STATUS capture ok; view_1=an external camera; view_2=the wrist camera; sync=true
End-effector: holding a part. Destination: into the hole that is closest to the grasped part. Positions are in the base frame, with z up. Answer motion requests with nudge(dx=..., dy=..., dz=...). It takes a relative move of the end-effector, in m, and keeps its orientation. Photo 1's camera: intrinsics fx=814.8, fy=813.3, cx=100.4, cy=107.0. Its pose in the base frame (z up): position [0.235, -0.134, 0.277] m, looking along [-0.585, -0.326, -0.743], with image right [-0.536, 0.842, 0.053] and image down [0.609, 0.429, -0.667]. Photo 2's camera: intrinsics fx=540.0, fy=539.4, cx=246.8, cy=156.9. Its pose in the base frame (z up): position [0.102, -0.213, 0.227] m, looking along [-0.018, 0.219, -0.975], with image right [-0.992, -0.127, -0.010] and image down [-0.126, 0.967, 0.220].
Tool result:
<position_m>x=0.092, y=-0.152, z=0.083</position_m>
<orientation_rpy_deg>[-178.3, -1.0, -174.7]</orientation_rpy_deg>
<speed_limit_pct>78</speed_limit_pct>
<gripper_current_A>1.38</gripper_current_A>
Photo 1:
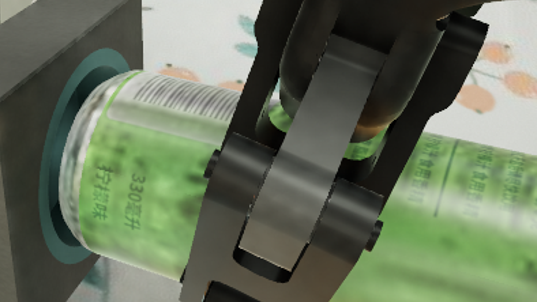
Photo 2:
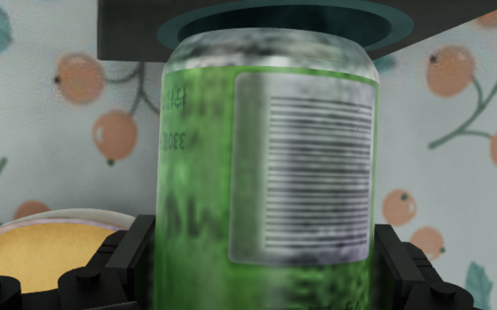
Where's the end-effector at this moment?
x=0.092, y=-0.152, z=0.083

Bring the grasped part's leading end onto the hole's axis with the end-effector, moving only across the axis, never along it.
nudge(dx=-0.004, dy=0.001, dz=-0.005)
